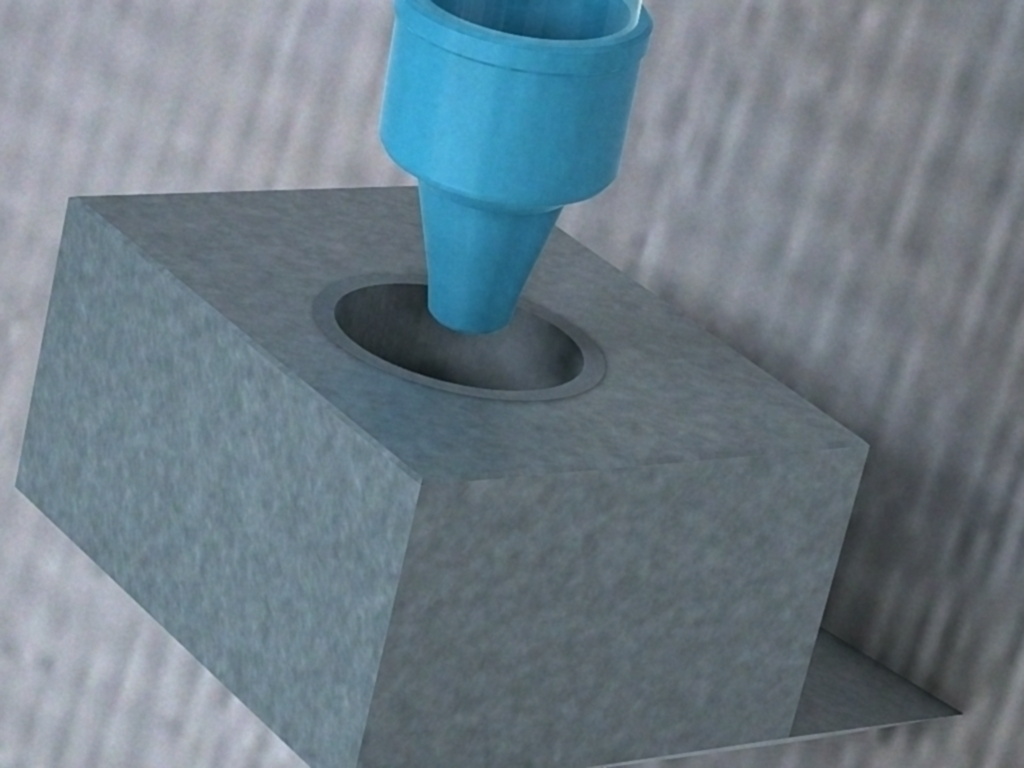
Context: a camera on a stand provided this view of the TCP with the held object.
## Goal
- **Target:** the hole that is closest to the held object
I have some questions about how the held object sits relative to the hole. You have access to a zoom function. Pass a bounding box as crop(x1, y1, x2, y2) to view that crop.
crop(140, 0, 680, 540)
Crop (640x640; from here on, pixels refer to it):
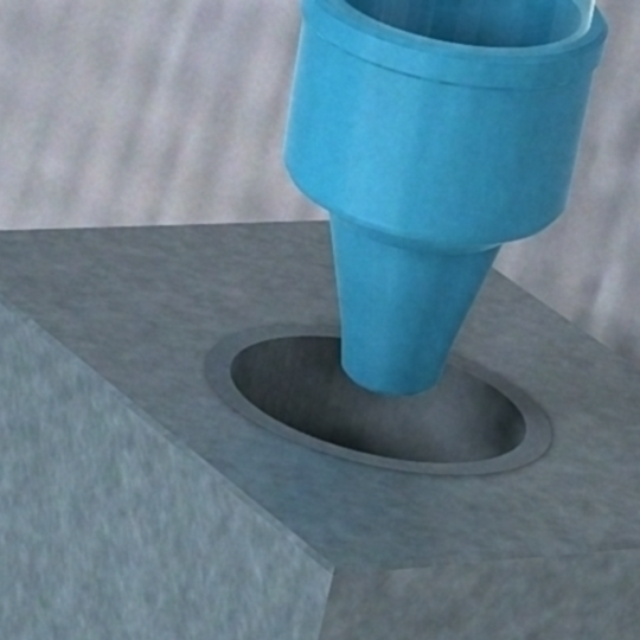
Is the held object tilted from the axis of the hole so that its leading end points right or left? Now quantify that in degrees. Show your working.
Leading end at (389, 377)
30 mm back along its center line: (431, 142)
If it were straight, that would be at (444, 139)
The difference has a component of 12.0 px left
At about 8.75 px/mm, that's 12.0 / 8.75 = 1.4 mm
Its back end leans asin(1.4 / 30) = 3° that way, so its leading end points right
Answer: right, 3 degrees
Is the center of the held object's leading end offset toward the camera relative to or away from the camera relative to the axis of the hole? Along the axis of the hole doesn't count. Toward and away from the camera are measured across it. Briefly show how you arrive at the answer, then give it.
Leading end at (389, 377), hole at (378, 397)
Gap along the axis ≈ 2.0 mm
Pushed straight in, it lands at (385, 393)
Its miss has a component of 5.7 px away from the camera
Scale that way ≈ 3.11 px/mm
Offset = 5.7 / 3.11 = 1.8 mm
Answer: away
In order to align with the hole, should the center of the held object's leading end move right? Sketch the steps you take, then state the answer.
Leading end at (389, 377), hole at (378, 397)
Gap along the axis ≈ 2.0 mm
Pushed straight in, it lands at (385, 393)
Its miss has a component of 5.8 px right
Scale that way ≈ 8.55 px/mm
Offset = 5.8 / 8.55 = 0.7 mm
Answer: no
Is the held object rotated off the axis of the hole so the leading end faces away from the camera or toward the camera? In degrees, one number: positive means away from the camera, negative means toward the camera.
4
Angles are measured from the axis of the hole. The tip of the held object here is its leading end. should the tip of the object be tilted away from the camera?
no
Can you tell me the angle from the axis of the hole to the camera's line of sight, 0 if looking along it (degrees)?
69 degrees
